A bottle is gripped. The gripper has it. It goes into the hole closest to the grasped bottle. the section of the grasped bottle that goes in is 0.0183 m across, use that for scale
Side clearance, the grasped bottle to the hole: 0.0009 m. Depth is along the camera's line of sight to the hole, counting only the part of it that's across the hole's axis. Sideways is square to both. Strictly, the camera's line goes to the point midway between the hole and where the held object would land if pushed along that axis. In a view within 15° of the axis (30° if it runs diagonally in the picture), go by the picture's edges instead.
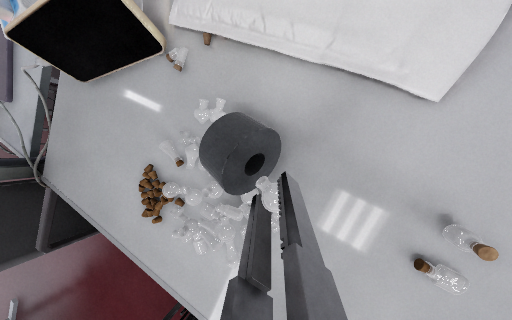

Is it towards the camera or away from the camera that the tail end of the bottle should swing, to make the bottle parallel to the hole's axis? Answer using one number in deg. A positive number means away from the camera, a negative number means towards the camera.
+2
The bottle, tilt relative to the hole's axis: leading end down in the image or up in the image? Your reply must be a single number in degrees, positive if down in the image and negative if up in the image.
-6
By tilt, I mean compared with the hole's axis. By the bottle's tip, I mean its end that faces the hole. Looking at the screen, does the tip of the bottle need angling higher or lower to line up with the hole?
Lower
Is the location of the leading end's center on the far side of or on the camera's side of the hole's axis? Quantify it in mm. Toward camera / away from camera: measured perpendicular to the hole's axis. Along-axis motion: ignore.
Camera's side, 4 mm
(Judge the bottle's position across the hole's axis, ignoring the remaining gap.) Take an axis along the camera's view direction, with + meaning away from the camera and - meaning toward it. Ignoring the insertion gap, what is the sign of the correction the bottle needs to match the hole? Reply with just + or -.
+
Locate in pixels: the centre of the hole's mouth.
(255, 164)
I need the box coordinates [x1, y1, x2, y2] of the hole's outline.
[244, 153, 264, 175]
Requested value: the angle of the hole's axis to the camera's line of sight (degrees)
56°
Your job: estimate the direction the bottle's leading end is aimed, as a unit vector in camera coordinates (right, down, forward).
[-0.57, -0.57, 0.59]
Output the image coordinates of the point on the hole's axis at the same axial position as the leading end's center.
(268, 175)
